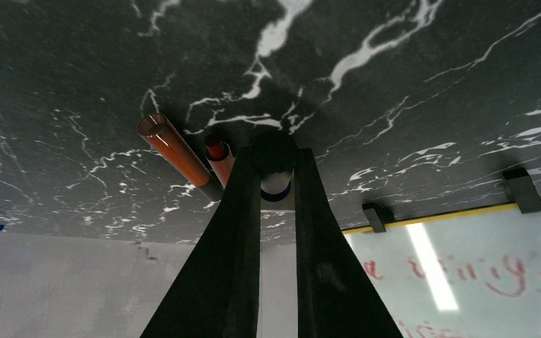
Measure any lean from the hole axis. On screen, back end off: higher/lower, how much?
Higher, 3°

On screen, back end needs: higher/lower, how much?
Lower, 3°
